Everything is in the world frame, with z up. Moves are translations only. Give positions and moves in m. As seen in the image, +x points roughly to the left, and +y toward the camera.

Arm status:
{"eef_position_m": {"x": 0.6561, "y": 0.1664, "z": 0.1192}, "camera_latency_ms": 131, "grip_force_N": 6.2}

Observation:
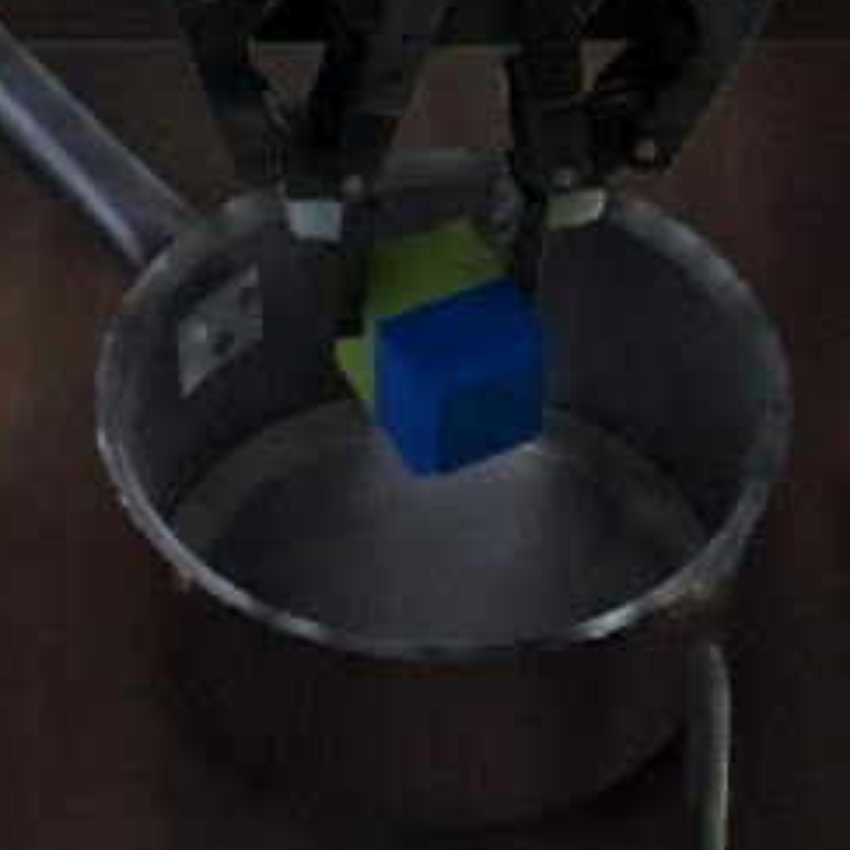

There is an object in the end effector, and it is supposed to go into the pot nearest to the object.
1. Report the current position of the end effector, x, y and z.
{"x": 0.6561, "y": 0.1664, "z": 0.1192}
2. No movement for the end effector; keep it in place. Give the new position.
{"x": 0.6561, "y": 0.1664, "z": 0.1192}
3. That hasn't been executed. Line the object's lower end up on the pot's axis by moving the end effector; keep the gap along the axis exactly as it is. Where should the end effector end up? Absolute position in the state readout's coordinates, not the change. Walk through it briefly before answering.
Now at {"x": 0.6561, "y": 0.1664, "z": 0.1192}
Move by {"x": -0.0012, "y": -0.0081, "z": 0.0000}
x: 0.6561 - 0.0012 = 0.6549
y: 0.1664 - 0.0081 = 0.1583
z: 0.1192 + 0.0000 = 0.1192
=> {"x": 0.6549, "y": 0.1583, "z": 0.1192}
